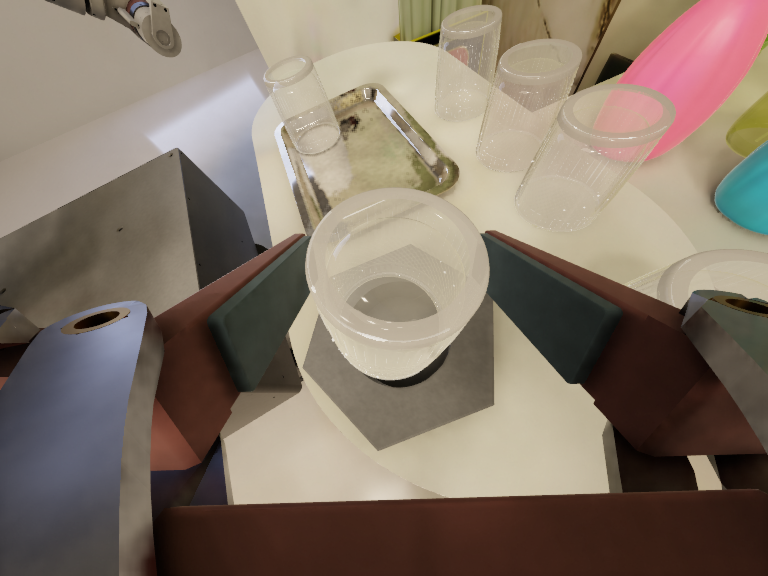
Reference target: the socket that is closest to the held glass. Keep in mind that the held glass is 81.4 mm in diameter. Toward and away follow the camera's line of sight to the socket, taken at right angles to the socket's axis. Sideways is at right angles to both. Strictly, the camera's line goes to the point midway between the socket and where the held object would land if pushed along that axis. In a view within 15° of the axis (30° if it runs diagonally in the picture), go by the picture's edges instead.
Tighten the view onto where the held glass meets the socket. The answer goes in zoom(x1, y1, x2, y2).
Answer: zoom(280, 210, 500, 430)
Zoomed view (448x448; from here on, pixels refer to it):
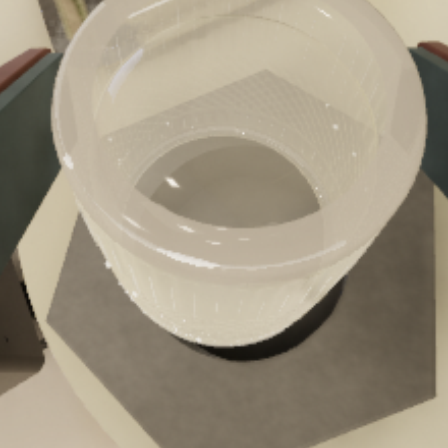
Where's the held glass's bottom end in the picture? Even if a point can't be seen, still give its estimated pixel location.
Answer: (223, 226)
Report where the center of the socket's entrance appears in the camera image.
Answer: (238, 242)
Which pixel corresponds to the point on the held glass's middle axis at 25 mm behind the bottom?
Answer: (225, 204)
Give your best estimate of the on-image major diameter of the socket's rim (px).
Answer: 218
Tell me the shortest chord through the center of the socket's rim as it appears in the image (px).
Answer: 213
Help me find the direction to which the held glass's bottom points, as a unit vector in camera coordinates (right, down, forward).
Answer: [-0.01, 0.41, 0.91]
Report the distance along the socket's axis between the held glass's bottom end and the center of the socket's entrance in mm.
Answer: Unclear at this size: roughly 2 to 21 mm. A closer look would help.
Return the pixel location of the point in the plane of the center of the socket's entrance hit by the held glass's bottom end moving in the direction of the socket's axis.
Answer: (227, 234)
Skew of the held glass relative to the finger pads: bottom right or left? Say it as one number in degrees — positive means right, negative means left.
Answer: 0
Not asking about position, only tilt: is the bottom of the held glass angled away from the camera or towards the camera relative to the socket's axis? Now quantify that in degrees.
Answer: 6° away
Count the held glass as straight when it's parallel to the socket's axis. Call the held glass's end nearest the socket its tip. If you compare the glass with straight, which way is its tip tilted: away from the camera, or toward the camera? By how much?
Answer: Away from the camera, 6 degrees
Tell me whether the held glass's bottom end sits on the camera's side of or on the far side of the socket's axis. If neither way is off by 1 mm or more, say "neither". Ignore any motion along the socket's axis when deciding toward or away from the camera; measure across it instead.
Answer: far side
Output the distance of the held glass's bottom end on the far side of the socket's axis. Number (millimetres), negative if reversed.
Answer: 5.1
